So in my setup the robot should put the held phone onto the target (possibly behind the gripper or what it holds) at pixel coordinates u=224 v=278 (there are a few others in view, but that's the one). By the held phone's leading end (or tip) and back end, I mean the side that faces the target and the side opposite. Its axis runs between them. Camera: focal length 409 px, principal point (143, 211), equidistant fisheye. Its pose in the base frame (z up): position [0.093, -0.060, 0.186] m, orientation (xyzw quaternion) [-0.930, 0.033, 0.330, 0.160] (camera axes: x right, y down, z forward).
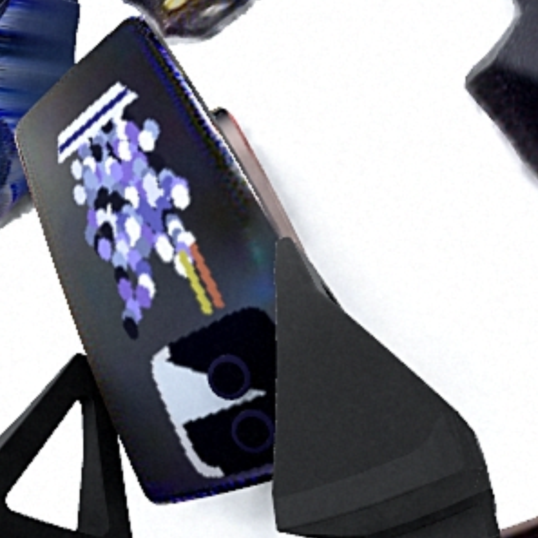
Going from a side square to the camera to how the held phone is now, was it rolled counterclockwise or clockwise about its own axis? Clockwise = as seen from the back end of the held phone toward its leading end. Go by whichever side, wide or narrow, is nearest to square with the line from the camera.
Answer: counterclockwise
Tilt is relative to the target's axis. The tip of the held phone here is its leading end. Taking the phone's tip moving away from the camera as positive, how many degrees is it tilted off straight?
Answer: 7.9°
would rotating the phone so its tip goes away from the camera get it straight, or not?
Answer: no
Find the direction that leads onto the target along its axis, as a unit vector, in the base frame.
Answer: [0.00, 0.00, -1.00]
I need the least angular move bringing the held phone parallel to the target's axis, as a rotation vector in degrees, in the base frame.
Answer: [-9, -5, 0]
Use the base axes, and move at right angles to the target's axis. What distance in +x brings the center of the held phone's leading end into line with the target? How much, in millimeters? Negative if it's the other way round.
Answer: -1
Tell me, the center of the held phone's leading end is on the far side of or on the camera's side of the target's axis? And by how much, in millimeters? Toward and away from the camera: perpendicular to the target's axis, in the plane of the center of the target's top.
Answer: 0 mm
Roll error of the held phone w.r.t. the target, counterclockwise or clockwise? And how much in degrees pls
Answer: counterclockwise, 0.8 deg
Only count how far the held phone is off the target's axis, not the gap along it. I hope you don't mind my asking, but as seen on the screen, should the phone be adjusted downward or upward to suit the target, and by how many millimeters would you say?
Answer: Downward, 3 mm
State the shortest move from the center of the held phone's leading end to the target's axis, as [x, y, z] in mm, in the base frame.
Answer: [-1.2, -2.9, 0.0]
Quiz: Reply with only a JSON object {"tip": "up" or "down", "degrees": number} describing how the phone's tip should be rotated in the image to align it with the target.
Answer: {"tip": "down", "degrees": 7.1}
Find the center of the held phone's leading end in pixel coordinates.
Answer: (157, 247)
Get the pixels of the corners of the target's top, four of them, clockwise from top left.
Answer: (121, 177), (221, 101), (376, 430), (214, 481)
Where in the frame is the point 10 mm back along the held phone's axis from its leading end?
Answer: (140, 245)
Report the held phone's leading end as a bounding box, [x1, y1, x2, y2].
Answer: [25, 17, 379, 498]
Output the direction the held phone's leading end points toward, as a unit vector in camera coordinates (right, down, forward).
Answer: [0.56, 0.13, 0.82]
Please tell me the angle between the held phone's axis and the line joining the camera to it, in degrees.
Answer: 32.0 deg
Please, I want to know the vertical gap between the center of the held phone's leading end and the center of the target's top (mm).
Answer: 49 mm
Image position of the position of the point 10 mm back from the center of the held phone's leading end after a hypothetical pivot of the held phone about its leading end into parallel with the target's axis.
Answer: (138, 240)
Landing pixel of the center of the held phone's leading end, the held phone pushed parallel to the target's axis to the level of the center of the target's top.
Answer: (226, 271)
